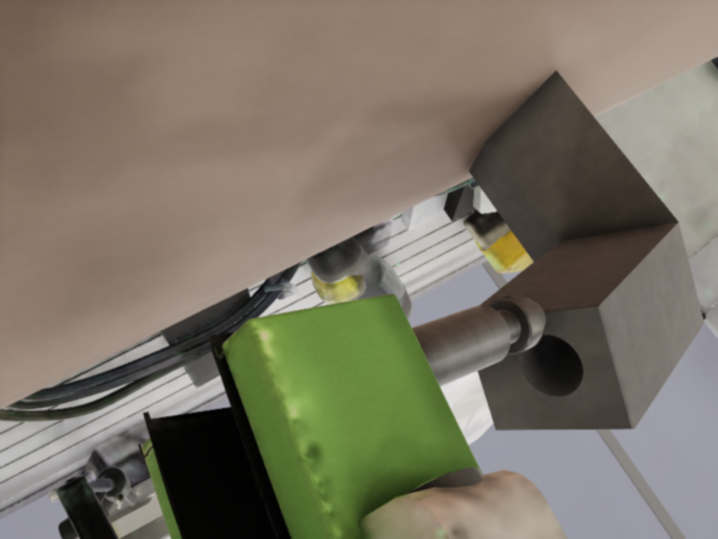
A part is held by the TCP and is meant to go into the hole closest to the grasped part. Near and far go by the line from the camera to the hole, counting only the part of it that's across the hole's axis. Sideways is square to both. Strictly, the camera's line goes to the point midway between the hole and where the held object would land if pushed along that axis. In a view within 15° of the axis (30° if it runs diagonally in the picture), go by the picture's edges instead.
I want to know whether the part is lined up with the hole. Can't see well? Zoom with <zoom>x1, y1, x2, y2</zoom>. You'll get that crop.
<zoom>380, 180, 670, 470</zoom>
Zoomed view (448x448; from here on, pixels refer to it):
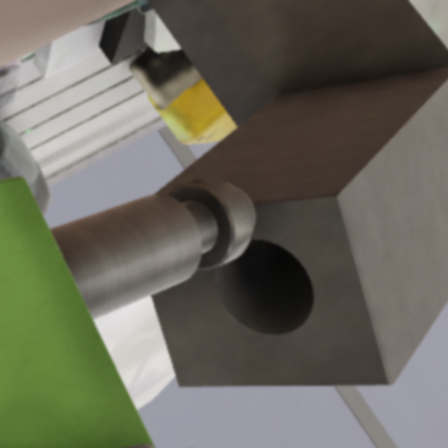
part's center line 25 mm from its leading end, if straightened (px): (132, 305)
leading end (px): (233, 212)

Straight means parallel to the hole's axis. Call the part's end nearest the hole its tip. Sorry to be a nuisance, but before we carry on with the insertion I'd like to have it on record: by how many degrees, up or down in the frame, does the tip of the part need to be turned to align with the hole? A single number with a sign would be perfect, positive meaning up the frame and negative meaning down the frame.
+12°
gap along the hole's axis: 4.8 mm

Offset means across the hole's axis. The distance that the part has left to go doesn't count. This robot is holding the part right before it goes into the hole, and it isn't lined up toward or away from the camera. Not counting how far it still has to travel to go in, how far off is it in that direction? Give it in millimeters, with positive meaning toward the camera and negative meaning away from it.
+8.0 mm
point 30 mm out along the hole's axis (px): (150, 409)
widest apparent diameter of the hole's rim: 107 px
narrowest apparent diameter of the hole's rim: 85 px
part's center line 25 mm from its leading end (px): (99, 263)
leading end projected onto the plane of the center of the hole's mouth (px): (249, 197)

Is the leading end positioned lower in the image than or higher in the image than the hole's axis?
higher

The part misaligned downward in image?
No
